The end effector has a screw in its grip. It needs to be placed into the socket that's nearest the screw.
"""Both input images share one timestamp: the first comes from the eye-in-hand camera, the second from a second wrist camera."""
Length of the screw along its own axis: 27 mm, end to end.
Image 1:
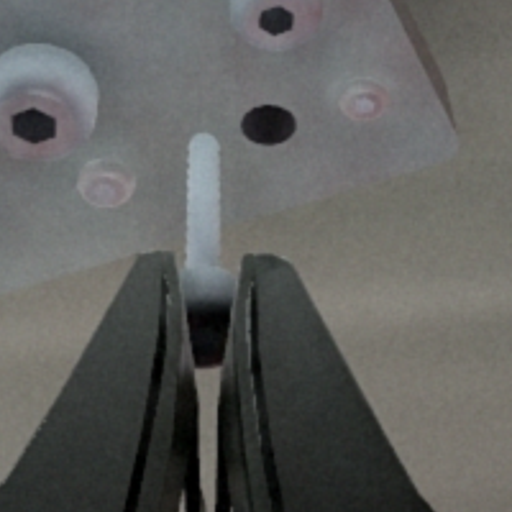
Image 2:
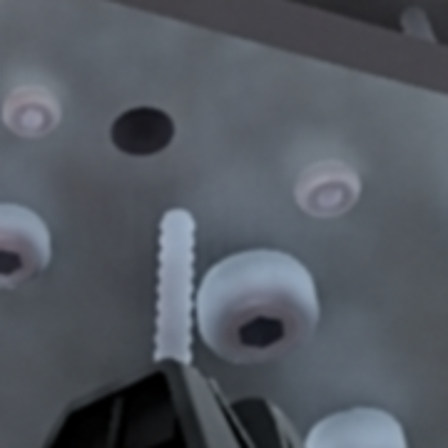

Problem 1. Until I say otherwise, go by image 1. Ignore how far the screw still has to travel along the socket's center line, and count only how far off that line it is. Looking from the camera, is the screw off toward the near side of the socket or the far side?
Near side
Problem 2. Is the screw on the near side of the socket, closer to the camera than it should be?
Yes
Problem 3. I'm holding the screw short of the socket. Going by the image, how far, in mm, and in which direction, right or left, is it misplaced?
7.0 mm, left
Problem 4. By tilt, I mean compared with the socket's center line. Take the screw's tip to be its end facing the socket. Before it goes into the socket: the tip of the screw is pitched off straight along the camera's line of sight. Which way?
Away from the lens
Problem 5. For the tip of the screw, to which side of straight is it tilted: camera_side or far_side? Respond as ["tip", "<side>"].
["tip", "far_side"]
